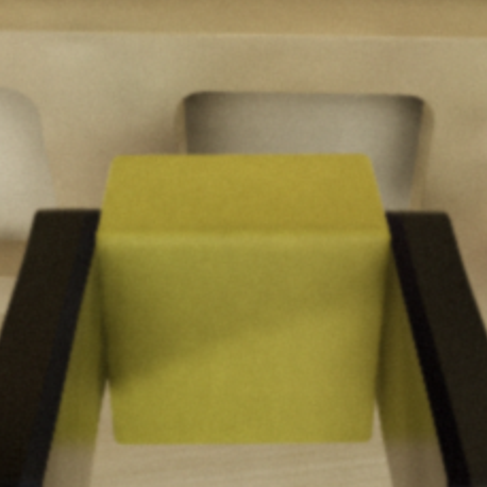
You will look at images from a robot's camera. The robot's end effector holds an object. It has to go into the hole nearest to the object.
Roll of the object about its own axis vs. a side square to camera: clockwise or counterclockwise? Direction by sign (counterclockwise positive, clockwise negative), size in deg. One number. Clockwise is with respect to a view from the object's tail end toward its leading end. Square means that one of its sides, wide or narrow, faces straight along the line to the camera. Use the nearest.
-1
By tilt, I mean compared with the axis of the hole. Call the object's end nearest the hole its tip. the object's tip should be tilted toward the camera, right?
yes
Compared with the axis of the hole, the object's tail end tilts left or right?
right
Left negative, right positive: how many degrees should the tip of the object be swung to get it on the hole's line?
3°
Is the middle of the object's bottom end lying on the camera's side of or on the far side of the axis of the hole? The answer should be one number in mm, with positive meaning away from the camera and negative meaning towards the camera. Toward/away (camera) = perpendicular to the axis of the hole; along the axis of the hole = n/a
-2.4
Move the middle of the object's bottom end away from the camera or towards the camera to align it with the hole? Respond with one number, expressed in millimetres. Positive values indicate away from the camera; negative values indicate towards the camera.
2.4
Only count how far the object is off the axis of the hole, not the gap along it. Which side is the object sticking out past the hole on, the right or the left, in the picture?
left
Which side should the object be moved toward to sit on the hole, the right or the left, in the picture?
right
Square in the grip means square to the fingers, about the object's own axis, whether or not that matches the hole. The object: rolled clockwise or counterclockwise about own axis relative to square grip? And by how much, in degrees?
counterclockwise, 1°
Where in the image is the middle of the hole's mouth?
(300, 198)
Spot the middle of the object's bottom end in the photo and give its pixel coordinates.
(241, 255)
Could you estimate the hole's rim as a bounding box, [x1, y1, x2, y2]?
[171, 91, 438, 290]
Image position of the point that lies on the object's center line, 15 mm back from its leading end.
(242, 334)
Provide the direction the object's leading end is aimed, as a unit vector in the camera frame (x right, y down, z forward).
[-0.01, -0.49, 0.87]
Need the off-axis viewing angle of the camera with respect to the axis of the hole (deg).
43°
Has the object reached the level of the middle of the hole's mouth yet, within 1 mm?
no
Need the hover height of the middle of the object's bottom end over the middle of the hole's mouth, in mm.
13.5 mm
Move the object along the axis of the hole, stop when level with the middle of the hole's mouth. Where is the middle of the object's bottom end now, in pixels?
(246, 183)
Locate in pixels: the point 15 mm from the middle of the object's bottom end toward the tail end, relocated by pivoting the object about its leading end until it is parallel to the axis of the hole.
(234, 350)
